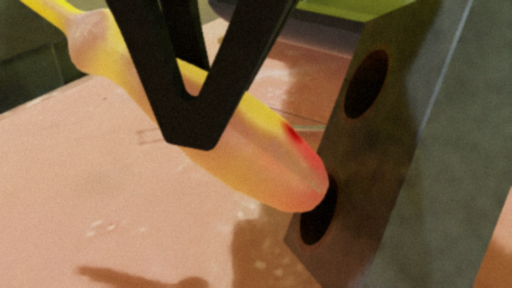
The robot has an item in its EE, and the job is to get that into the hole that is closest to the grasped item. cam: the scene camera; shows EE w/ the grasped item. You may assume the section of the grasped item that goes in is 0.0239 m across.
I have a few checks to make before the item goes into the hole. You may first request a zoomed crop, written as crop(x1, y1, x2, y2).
crop(180, 68, 400, 288)
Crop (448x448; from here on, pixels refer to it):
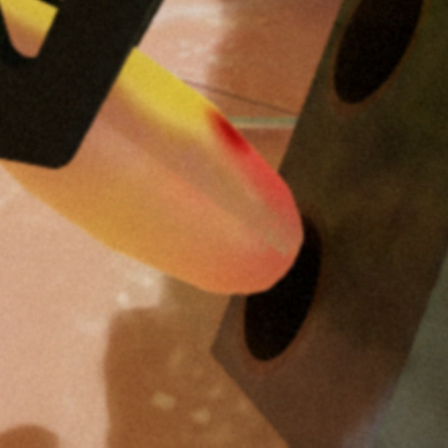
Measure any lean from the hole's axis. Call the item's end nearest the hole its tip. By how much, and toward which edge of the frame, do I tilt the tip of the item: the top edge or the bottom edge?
15.7° toward the top edge
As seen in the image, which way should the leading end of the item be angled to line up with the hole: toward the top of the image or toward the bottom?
top
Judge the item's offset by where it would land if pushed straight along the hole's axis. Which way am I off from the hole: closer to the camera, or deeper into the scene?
Closer to the camera.
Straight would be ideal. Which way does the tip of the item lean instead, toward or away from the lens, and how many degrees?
Toward the lens, 7.7°
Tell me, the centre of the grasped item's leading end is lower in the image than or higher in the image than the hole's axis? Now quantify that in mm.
higher, 4 mm
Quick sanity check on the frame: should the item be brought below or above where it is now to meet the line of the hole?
Below
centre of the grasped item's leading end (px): [287, 265]
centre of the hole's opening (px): [280, 286]
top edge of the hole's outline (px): [303, 214]
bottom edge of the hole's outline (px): [256, 359]
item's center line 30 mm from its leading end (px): [134, 157]
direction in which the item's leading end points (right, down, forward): [0.81, 0.58, 0.07]
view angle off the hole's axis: 65.3°
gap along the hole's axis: 1 mm
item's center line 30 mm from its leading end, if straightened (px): [113, 204]
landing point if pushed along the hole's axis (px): [293, 267]
